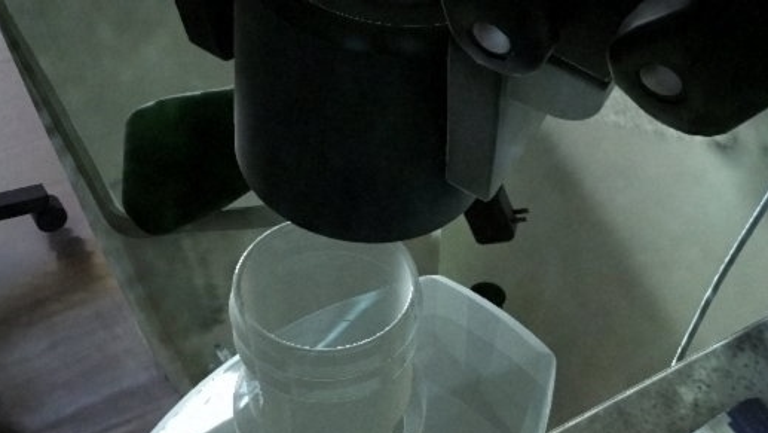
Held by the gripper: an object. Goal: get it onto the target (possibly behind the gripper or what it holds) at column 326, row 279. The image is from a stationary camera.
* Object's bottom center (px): [363, 147]
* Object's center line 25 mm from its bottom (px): [378, 28]
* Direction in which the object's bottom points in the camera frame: [-0.16, 0.60, 0.79]
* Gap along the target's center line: 31.3 mm
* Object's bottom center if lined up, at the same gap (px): [320, 153]
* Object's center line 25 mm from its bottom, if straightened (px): [362, 19]
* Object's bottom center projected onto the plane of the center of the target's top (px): [364, 272]
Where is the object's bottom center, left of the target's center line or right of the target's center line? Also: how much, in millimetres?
Right, 7.1 mm
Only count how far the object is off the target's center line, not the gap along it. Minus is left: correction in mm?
-7.1 mm
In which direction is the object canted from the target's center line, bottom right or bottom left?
Left
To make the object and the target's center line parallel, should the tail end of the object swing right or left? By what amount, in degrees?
Left, 5°
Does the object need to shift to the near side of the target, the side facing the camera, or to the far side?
near
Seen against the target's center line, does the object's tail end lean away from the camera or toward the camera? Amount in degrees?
Toward, 5°
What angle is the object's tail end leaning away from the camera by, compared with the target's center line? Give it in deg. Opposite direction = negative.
-5
